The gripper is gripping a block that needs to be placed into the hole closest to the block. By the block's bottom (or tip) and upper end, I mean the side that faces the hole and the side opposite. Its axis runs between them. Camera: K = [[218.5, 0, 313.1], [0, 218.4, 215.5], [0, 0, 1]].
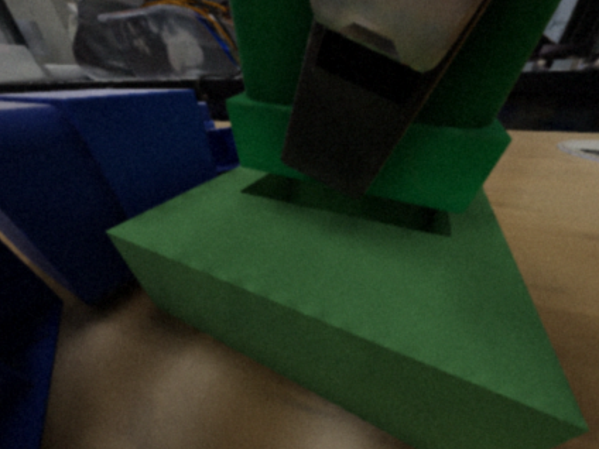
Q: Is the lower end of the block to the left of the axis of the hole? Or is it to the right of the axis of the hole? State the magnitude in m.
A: Right, 0.0018 m

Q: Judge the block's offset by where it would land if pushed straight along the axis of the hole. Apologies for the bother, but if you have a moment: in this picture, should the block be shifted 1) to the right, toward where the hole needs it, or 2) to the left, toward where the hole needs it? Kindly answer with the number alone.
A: 2

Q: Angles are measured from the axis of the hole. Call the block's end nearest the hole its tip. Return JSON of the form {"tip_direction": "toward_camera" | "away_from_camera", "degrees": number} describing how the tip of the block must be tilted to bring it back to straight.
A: {"tip_direction": "toward_camera", "degrees": 10}

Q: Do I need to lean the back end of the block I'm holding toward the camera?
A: No.

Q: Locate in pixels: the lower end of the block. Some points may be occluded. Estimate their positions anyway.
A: [350, 161]

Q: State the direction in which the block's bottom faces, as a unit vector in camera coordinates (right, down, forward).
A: [-0.02, 0.73, 0.68]

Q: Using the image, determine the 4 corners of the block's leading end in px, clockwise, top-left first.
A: [239, 166], [283, 130], [451, 157], [464, 215]

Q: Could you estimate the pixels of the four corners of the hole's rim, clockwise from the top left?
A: [238, 192], [287, 161], [445, 183], [451, 238]

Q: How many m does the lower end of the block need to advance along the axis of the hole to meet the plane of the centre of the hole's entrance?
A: 0.0098 m

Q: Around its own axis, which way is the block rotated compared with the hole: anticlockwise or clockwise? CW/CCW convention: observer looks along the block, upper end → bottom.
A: Anticlockwise

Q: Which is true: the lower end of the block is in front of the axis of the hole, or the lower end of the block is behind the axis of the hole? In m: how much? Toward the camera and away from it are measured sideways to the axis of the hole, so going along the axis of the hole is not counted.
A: In front, 0.0009 m

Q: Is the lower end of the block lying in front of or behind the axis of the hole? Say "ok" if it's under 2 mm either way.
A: ok

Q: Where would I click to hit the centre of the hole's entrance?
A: [343, 187]

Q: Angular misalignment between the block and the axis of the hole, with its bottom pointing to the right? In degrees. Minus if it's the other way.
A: -4

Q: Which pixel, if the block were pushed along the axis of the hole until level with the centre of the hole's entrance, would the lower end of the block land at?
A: [348, 189]

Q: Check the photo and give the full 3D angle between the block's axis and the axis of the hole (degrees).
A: 10°
